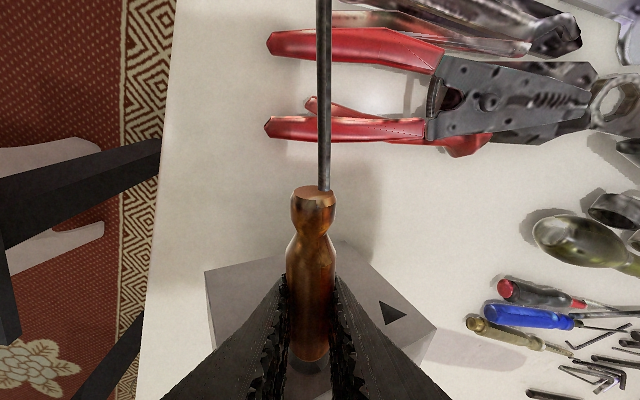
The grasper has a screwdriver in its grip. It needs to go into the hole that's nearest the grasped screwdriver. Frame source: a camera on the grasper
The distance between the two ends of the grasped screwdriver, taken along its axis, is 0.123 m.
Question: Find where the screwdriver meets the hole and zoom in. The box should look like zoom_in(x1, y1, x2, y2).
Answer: zoom_in(210, 190, 420, 400)
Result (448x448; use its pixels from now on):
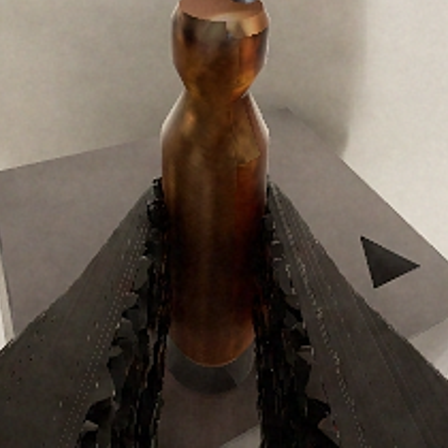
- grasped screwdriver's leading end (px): (211, 328)
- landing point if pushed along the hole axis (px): (209, 344)

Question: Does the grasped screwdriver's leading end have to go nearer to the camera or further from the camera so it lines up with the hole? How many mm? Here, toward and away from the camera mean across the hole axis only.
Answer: 0.3 mm further

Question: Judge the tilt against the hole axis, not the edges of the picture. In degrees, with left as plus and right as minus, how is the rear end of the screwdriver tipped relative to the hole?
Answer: +5°

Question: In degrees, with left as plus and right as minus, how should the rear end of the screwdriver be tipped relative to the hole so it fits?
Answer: -5°
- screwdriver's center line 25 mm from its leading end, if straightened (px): (227, 231)
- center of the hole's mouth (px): (208, 343)
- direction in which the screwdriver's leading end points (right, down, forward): [-0.03, 0.92, 0.40]
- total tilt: 5°
